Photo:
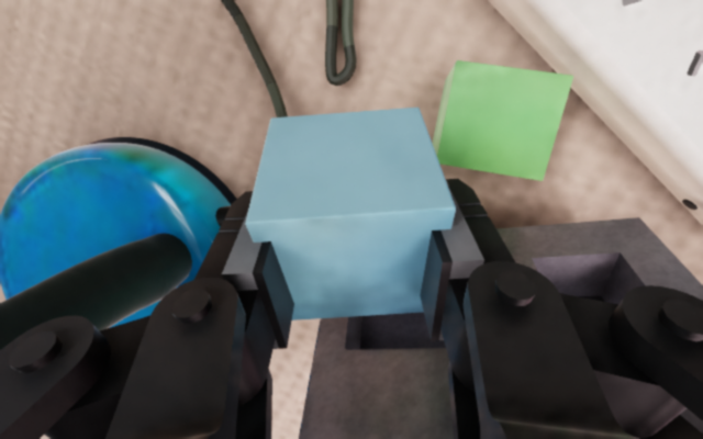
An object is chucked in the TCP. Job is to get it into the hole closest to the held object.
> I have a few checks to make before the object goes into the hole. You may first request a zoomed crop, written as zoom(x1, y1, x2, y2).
zoom(160, 60, 510, 410)
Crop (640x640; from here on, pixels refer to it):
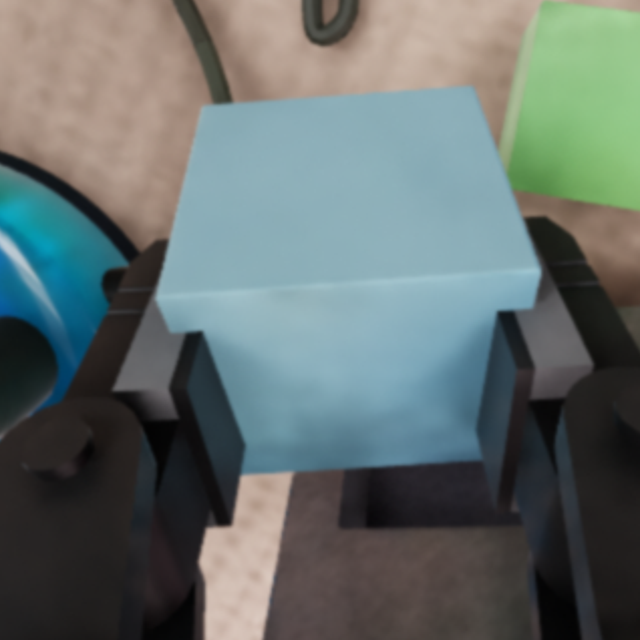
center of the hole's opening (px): (452, 430)
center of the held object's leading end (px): (359, 364)
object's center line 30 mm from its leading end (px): (348, 212)
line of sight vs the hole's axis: 38°
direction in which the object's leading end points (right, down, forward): [0.05, 0.67, 0.74]
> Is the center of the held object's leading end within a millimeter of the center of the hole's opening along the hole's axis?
no
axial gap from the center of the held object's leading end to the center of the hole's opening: 21.5 mm
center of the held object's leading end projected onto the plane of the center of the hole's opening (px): (380, 450)
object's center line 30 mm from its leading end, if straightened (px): (316, 192)
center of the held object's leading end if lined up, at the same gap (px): (441, 341)
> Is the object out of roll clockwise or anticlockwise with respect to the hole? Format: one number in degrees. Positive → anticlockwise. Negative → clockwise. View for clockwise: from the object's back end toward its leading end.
6
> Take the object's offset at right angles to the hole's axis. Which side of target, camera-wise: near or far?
Near.
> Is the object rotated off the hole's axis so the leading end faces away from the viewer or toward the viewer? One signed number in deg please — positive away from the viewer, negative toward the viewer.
10
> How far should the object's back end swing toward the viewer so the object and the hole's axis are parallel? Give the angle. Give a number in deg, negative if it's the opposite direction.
-10
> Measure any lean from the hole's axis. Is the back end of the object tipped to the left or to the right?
right
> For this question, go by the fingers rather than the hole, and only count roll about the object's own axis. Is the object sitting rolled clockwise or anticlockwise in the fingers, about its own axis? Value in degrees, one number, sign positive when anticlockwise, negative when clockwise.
1
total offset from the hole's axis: 13.0 mm
